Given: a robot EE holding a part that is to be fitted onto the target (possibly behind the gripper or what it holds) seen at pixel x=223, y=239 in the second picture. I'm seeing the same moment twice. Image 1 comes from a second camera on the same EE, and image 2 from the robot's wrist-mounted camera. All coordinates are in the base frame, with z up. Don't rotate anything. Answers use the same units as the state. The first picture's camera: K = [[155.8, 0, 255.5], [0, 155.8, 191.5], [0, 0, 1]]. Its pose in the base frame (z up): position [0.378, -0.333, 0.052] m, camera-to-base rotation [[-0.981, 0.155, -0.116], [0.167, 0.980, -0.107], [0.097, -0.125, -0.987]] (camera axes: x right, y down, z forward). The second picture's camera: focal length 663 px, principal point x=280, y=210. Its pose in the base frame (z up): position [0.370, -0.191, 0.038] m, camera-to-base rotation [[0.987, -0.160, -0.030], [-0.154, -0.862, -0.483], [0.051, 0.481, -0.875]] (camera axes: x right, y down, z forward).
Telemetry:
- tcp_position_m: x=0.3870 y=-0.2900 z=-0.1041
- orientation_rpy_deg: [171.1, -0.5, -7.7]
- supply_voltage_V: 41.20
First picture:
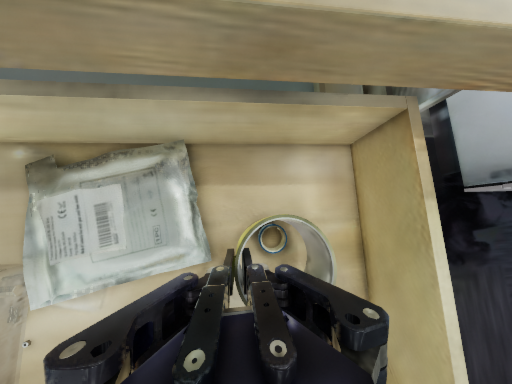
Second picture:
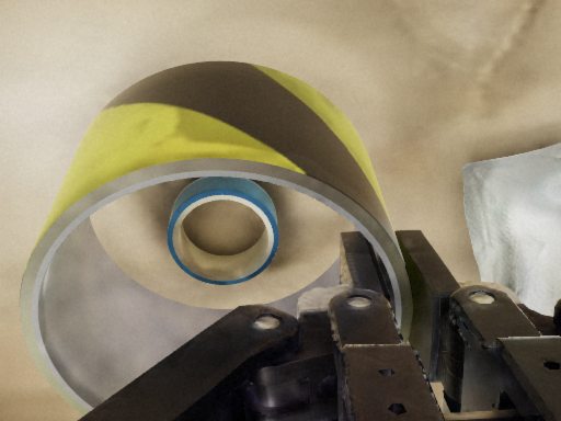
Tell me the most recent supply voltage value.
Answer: 41.20 V
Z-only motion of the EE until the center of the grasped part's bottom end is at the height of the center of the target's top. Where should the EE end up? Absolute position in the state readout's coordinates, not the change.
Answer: x=0.3870 y=-0.2900 z=-0.1113
